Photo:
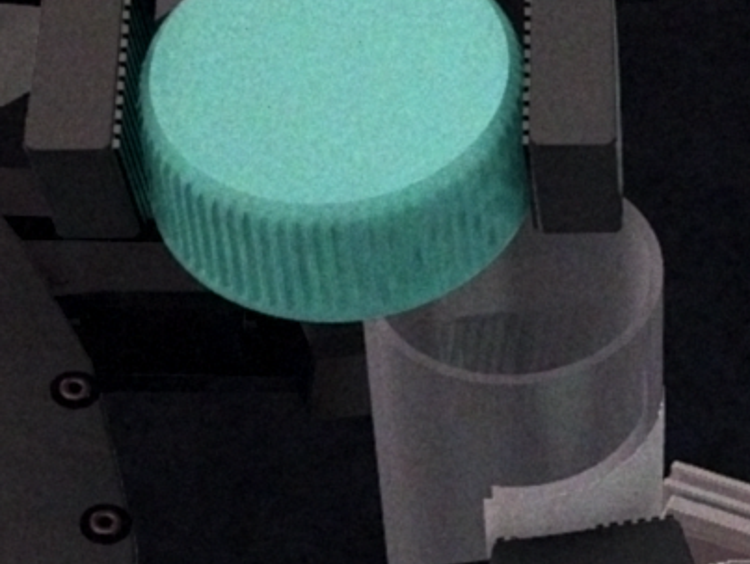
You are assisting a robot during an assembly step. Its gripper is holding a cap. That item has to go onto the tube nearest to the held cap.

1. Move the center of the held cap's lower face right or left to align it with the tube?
Right
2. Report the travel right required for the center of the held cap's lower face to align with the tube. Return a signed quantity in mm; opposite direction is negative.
14.3
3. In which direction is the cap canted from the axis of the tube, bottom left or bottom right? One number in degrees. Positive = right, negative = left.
1
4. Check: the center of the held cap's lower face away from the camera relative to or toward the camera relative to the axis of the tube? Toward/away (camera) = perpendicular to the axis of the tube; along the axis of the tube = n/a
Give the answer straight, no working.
Toward
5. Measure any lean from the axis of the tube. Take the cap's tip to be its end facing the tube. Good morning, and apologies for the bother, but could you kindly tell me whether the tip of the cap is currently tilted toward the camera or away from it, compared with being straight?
Away
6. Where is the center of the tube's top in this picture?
(511, 269)
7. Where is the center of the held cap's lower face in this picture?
(344, 173)
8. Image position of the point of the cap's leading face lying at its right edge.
(536, 155)
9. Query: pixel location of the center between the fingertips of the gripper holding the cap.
(326, 213)
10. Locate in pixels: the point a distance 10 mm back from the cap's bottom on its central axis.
(333, 97)
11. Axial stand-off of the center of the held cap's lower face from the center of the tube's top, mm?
15.5 mm
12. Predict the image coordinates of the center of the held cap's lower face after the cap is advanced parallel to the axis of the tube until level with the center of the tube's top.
(356, 291)
